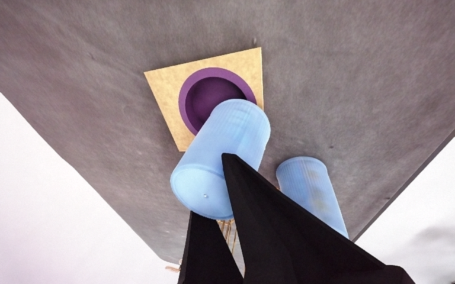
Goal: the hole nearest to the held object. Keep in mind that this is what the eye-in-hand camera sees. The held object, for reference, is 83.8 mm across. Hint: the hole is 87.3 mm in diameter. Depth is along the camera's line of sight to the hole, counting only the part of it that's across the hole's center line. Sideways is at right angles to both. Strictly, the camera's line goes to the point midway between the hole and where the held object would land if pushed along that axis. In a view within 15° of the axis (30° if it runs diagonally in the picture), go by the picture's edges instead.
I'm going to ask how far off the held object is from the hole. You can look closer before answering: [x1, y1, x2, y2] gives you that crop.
[130, 30, 330, 230]
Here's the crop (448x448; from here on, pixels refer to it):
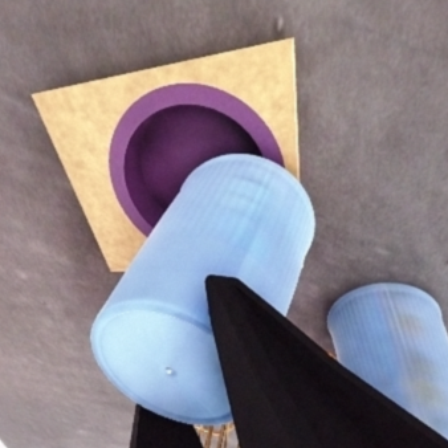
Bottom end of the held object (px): (241,224)
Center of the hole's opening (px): (193,185)
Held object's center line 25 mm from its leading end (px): (231,244)
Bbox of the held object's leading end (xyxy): [176, 153, 314, 281]
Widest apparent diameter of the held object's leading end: 141 px
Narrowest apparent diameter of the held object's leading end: 124 px
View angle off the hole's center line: 27 deg
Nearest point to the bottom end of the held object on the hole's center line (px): (191,188)
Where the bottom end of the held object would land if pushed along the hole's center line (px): (242,221)

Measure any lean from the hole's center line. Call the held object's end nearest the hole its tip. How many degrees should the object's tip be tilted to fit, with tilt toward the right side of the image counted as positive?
-5°

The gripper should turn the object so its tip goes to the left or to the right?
So the tip goes to the left.

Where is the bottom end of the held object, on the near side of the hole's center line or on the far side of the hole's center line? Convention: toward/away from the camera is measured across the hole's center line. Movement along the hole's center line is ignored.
Far side

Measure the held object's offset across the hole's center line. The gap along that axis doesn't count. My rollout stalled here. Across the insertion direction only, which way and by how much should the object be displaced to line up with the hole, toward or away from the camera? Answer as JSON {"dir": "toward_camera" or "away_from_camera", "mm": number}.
{"dir": "toward_camera", "mm": 7}

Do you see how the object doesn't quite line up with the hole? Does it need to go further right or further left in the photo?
It needs to go further left.

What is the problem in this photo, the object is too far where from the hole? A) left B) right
B
